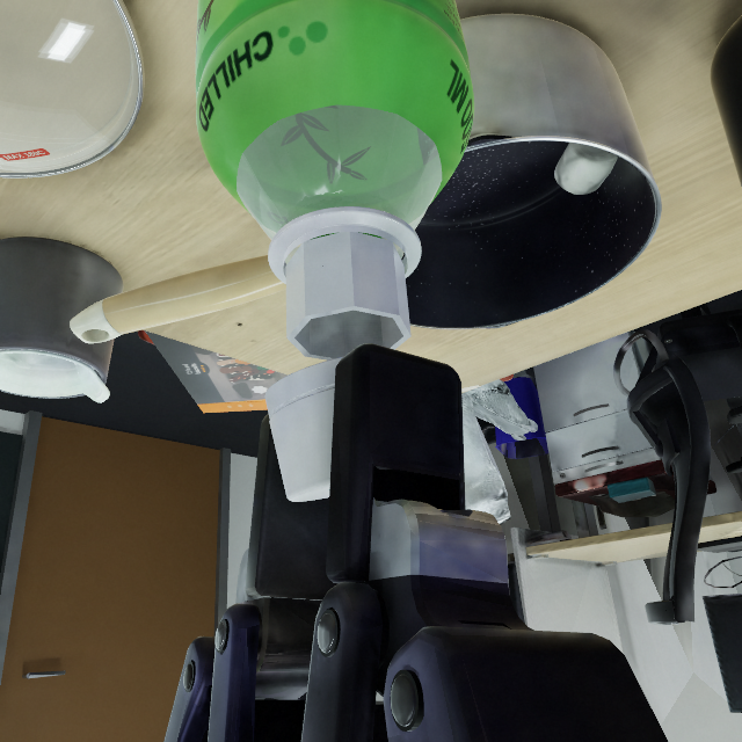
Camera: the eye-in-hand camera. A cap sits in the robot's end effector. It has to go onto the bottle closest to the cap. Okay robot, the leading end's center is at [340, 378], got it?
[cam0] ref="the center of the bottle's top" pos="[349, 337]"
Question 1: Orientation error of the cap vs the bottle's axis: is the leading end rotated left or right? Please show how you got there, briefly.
Leading end at [340, 378]
10 mm back along its center line: [352, 427]
If it were straight, that would be at [343, 427]
The difference has a component of 9.8 px right
At about 5.29 px/mm, that's 9.8 / 5.29 = 1.9 mm
Its rear end leans asin(1.9 / 10) = 11° that way, so its leading end points left
Answer: Left
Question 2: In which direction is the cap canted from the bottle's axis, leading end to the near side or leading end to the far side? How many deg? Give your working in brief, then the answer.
If it were straight, the cap would be seen about 67° from end-on
It's seen about 75° from end-on
Its rear end leans 75 - 67 = 8° to the far side, so its leading end points to the near side
Answer: 8° to the near side
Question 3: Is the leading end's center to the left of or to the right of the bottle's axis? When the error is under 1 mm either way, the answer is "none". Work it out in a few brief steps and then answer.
Leading end at [340, 378], bottle at [349, 337]
Gap along the axis ≈ 8.9 mm
Pushed straight on, it lands at [338, 337]
Its miss has a component of 10.9 px left
Scale that way ≈ 5.0 px/mm
Offset = 10.9 / 5.0 = 2.2 mm
Answer: Left
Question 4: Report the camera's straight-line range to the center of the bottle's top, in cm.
12.6 cm
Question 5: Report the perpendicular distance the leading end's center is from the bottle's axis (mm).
2.2
